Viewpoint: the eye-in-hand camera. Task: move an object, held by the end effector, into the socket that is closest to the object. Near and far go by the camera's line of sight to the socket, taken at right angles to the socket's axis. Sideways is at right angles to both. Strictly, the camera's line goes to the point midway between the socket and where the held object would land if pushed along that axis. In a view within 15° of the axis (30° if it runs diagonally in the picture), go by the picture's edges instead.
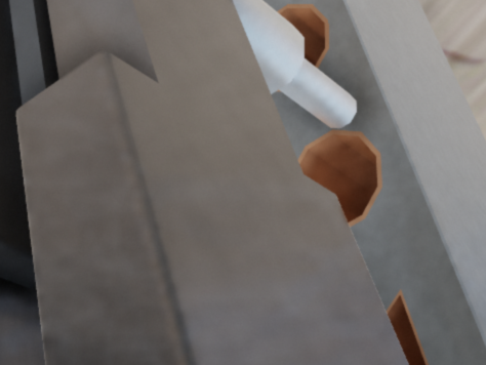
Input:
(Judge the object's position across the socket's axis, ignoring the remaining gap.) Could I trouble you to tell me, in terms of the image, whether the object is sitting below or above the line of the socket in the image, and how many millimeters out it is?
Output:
Above, 7.6 mm
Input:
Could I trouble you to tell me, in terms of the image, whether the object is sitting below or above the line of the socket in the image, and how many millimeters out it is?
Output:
Above, 7.6 mm
